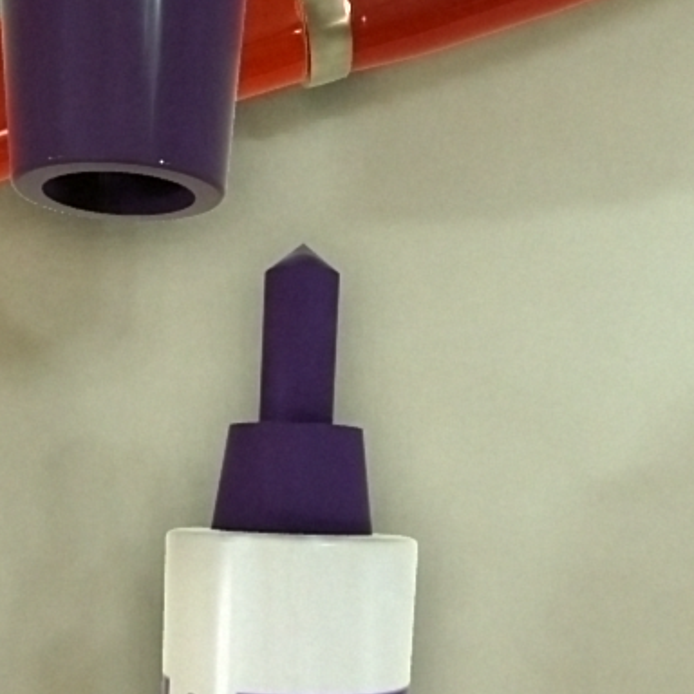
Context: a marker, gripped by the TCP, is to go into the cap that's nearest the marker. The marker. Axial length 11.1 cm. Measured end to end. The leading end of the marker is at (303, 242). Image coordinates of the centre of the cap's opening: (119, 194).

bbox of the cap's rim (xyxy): [41, 170, 196, 215]
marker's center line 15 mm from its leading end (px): (293, 472)
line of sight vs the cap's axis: 75°
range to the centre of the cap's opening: 8.3 cm
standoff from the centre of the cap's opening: 5 mm
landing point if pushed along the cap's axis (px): (306, 165)
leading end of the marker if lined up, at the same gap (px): (117, 263)

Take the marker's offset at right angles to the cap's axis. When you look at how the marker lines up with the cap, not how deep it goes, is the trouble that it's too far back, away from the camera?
No

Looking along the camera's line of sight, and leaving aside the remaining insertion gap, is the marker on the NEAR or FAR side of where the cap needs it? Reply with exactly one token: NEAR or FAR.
NEAR
